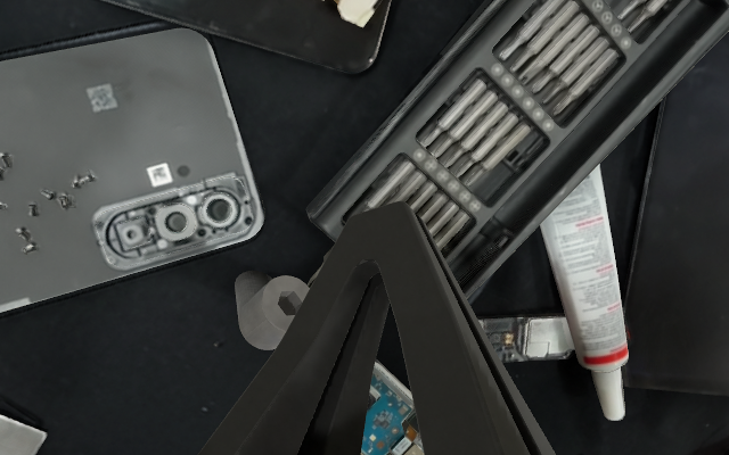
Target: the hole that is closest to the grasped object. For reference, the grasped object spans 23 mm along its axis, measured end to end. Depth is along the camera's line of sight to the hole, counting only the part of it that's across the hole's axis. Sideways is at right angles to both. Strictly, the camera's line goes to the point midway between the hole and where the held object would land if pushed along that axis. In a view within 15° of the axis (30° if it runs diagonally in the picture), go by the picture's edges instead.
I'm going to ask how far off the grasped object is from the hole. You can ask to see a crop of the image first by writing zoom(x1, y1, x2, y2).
zoom(210, 250, 330, 370)
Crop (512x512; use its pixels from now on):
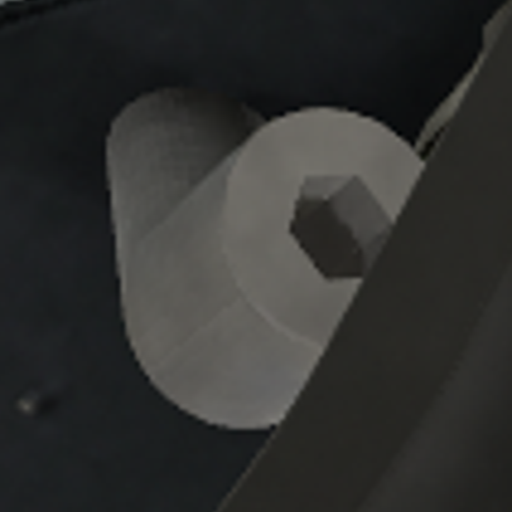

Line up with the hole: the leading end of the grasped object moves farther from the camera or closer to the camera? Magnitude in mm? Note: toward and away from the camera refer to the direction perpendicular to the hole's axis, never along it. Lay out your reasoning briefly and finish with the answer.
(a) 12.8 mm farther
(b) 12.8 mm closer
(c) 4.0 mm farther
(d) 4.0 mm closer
Leading end at [423, 153], hole at [341, 226]
Gap along the axis ≈ 18.0 mm
Pushed straight in, it lands at [295, 256]
Its miss has a component of 54.4 px closer to the camera
Scale that way ≈ 13.72 px/mm
Offset = 54.4 / 13.72 = 4.0 mm
=> c

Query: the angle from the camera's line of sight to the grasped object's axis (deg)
51°

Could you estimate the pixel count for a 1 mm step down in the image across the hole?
15.7
